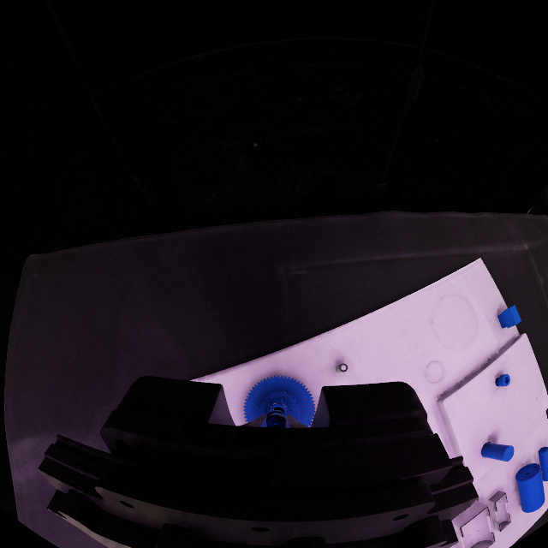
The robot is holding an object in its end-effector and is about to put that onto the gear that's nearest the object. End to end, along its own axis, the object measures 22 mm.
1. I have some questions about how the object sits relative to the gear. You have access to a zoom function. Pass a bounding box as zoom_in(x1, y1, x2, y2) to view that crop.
zoom_in(210, 360, 310, 460)
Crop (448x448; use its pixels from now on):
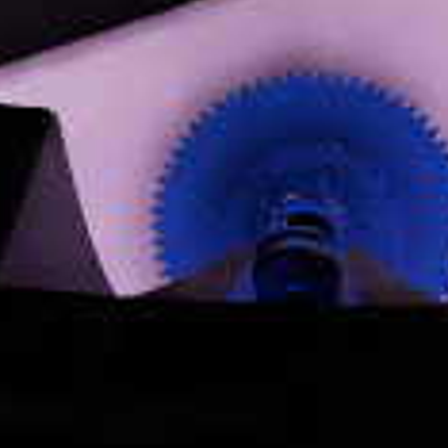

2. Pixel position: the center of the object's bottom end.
(297, 273)

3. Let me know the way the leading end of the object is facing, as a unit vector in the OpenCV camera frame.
[0.03, 0.34, 0.94]

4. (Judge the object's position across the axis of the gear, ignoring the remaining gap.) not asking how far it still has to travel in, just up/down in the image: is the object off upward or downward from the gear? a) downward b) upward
a

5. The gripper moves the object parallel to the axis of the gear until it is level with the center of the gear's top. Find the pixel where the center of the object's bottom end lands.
(303, 251)

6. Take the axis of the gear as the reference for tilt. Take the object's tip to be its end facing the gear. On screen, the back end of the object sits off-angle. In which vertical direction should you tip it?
Up

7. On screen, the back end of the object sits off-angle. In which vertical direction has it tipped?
Down

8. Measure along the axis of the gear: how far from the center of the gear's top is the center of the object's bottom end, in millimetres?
Unclear from nearly end-on: probably 23 to 45 mm. A side view would settle it.

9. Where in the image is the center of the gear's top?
(304, 240)

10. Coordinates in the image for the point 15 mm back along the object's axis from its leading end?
(295, 294)

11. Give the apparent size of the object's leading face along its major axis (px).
103

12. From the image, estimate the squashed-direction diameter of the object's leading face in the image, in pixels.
96

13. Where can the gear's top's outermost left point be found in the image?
(257, 239)

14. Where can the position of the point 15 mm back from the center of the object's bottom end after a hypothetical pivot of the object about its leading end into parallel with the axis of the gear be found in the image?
(294, 286)
